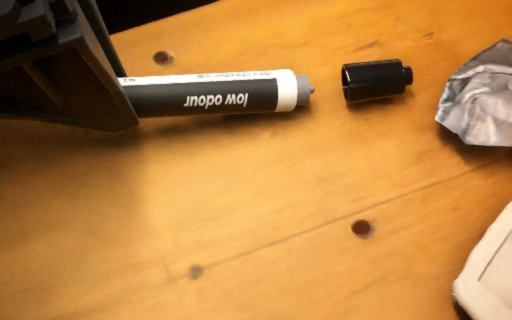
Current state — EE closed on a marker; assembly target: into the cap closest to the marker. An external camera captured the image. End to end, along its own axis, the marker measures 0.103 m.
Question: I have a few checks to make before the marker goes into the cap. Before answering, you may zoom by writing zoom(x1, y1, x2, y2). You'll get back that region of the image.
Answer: zoom(230, 0, 430, 200)
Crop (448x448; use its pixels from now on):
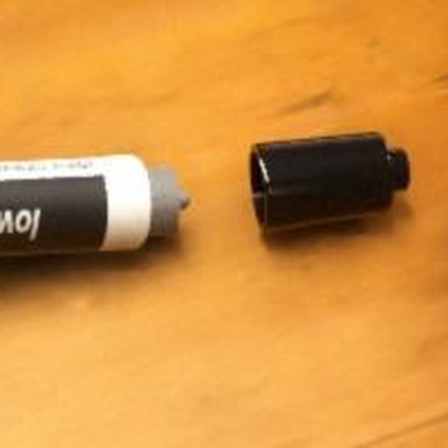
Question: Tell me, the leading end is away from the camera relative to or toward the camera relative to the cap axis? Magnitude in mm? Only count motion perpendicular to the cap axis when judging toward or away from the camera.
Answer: Unclear from this view: probably between 2.0 mm toward and 10.0 mm away. I'd look again from closer, or from another side.
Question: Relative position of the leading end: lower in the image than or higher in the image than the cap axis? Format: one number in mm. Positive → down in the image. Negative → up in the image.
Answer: 0.6
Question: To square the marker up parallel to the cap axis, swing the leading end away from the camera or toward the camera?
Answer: Toward
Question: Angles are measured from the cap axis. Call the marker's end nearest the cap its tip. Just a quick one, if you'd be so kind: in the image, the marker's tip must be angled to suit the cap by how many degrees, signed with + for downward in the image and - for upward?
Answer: -4.2°
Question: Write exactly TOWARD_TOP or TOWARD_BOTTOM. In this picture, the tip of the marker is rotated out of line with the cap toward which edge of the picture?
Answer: TOWARD_BOTTOM
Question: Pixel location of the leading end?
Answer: (189, 199)
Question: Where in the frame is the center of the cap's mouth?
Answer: (257, 187)
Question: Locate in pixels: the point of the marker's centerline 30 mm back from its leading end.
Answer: (42, 206)
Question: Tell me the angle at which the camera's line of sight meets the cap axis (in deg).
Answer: 80.8 degrees
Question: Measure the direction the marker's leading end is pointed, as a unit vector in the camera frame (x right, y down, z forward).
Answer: [0.96, -0.06, 0.28]
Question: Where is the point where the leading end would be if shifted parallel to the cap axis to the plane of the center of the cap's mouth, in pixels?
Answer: (257, 190)
